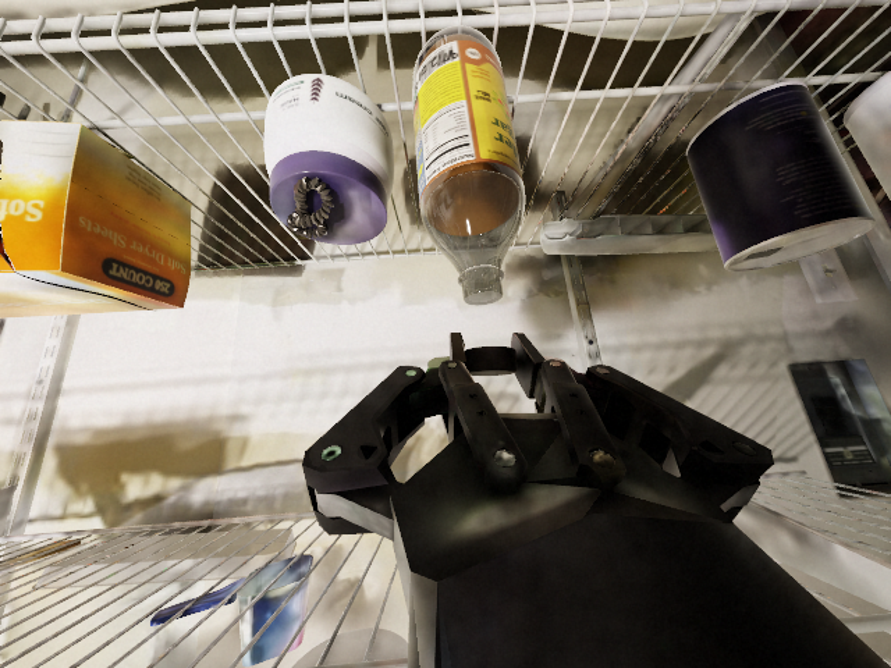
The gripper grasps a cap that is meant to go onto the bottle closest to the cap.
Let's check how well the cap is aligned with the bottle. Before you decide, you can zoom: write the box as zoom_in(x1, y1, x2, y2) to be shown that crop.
zoom_in(400, 240, 550, 390)
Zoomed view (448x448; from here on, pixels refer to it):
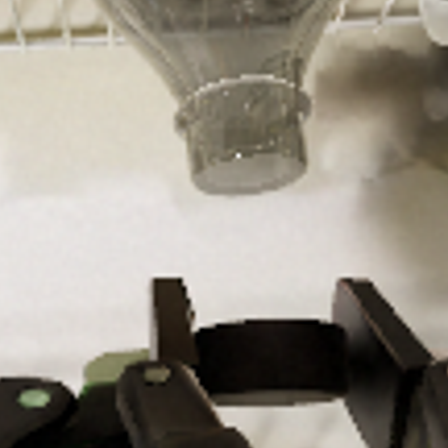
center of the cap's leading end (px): (266, 333)
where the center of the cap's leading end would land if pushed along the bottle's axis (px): (248, 173)
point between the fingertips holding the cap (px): (256, 321)
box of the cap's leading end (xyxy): [188, 317, 346, 347]
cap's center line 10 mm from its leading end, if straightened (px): (272, 385)
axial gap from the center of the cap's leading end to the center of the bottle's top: 33.3 mm
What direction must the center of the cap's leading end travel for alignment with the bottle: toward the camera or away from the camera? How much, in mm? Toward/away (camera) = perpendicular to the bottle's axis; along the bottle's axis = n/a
Unclear from this view: somewhere between 6.0 mm toward and 4.0 mm away. I'd look again from closer, or from another side.
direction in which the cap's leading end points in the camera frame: [-0.01, -0.97, 0.25]
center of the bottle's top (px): (248, 177)
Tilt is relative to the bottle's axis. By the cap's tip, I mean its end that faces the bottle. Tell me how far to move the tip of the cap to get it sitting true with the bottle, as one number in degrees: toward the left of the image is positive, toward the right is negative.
3°
